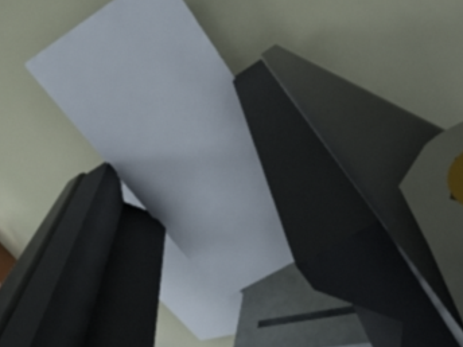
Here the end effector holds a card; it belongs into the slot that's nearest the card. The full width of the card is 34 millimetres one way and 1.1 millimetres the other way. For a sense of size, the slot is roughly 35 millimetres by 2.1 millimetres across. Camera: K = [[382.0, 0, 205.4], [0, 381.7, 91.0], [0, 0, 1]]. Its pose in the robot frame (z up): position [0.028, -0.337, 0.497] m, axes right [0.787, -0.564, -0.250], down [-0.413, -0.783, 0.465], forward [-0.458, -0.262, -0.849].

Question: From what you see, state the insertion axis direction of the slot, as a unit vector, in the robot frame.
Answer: [0.00, -1.00, 0.00]
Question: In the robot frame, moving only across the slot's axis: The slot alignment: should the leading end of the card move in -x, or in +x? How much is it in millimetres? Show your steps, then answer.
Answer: Move right ≈ -0.1 mm, along [0.81, 0.00, -0.59]
Move away from the camera ≈ -2.5 mm, along [-0.59, 0.00, -0.81]
x: -0.1 × 0.81 + -2.5 × -0.59 = 1.4 mm
So: 1.4 mm +x
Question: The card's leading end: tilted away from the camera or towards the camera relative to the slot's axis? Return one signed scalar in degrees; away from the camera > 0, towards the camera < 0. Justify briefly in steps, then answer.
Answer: Leading end at x=279, y=267
50 mm back along its center line: x=162, y=112
If it were straight, that would be at x=160, y=113
The difference has a component of 0.6 px towards the camera
At about 1.11 px/mm, that's 0.6 / 1.11 = 0.5 mm
Its rear end leans asin(0.5 / 50) = 1° that way, so its leading end points away from the camera
So: 1
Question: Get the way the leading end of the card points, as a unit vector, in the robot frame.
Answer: [-0.01, -1.00, 0.00]
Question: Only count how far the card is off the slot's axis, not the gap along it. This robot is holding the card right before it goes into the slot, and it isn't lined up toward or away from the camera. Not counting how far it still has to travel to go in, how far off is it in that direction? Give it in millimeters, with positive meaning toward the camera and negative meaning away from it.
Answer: -2.5 mm
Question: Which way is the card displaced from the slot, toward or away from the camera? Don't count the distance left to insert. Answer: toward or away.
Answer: away
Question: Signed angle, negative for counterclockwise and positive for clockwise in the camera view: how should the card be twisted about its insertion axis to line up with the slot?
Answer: 19°
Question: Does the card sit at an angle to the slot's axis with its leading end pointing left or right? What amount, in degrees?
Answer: 1° left
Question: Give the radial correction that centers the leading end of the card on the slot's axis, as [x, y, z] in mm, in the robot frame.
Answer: [1.4, 0.0, 2.1]
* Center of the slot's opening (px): x=316, y=315
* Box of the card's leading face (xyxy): [222, 233, 340, 299]
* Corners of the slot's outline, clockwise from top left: x=258, y=320, x=384, y=300, x=385, y=308, x=257, y=328
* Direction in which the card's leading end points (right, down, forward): [0.55, 0.79, 0.27]
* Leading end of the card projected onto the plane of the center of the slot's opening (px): x=311, y=308
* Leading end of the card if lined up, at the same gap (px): x=283, y=273
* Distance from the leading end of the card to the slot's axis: 2.5 mm
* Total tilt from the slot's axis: 1°
